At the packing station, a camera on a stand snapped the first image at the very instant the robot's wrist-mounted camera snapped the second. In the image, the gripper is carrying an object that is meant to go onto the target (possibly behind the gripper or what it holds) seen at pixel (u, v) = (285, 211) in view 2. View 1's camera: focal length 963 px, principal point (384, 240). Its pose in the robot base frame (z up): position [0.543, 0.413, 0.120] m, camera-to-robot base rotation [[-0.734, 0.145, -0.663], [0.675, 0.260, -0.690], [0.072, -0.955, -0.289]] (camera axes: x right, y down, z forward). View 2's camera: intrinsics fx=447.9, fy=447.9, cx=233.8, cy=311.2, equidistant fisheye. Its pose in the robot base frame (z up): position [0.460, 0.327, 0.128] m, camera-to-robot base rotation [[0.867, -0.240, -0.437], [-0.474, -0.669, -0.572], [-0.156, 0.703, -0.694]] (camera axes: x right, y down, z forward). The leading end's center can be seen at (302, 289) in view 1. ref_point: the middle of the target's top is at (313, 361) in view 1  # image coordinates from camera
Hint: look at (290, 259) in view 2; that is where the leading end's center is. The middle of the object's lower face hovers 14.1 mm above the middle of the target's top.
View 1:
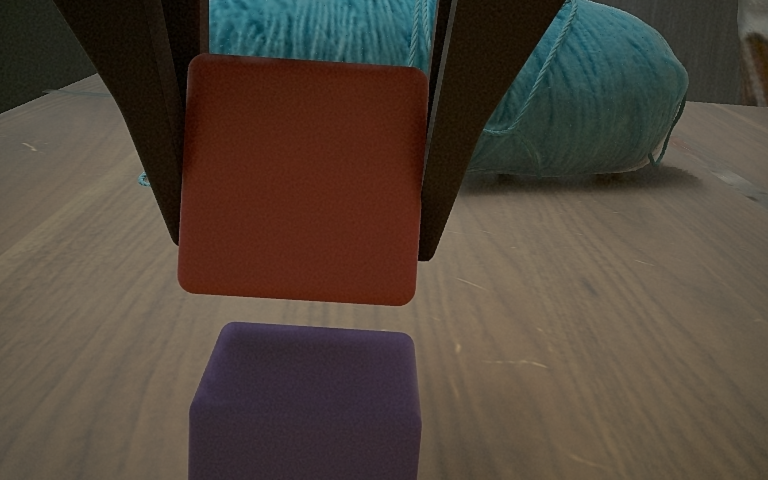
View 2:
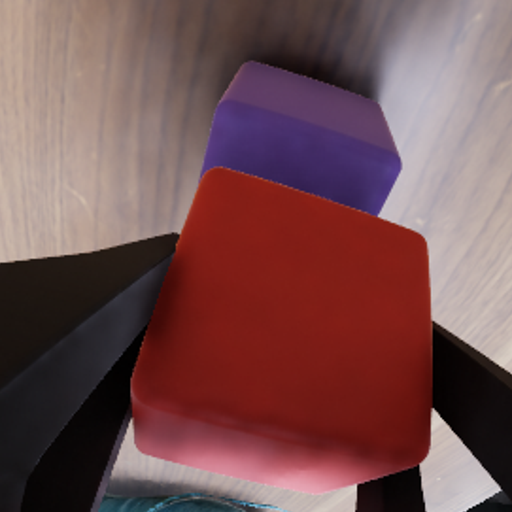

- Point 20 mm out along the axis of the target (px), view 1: (318, 264)
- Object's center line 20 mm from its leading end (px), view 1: (309, 186)
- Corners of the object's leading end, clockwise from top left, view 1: (176, 294), (214, 274), (404, 285), (412, 309)
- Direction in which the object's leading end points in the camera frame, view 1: [-0.06, 1.00, 0.05]
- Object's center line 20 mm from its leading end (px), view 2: (275, 346)
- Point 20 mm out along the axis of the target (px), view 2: (278, 266)
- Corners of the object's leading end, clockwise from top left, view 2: (210, 157), (430, 231), (342, 329), (184, 283)
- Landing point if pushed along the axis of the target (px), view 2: (294, 221)
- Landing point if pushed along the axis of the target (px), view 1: (299, 356)
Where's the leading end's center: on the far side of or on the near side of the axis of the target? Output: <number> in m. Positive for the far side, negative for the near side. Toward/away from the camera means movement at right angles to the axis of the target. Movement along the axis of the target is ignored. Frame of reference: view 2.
0.0027
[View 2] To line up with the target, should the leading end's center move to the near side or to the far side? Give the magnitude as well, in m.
Near side, 0.0027 m
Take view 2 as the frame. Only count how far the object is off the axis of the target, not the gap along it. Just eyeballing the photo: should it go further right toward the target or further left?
It should go further left.
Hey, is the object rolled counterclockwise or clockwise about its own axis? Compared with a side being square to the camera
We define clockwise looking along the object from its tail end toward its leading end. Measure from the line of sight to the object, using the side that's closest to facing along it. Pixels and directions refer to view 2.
Clockwise
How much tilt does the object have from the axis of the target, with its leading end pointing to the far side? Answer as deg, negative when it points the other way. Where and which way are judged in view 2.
-14
